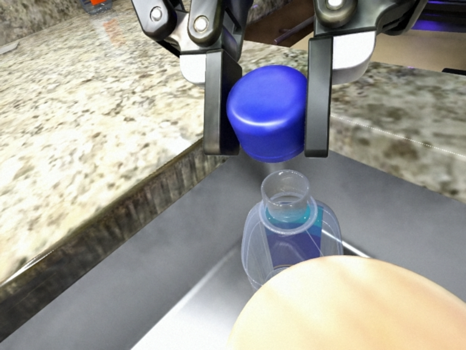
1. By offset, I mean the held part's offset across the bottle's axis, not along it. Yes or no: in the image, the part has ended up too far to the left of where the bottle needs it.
Yes

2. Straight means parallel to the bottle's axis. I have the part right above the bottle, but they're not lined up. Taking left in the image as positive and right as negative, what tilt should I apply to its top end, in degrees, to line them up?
-5°

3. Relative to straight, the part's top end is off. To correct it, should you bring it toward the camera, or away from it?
away

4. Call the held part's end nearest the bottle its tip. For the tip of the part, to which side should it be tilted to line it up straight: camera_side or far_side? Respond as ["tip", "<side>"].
["tip", "camera_side"]

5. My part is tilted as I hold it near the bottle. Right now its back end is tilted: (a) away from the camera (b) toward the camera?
b

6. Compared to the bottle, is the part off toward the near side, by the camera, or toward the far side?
Toward the near side, 2.2 mm.

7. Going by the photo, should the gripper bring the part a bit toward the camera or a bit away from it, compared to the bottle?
A bit away from the camera, 2.2 mm.

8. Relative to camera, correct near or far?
Far
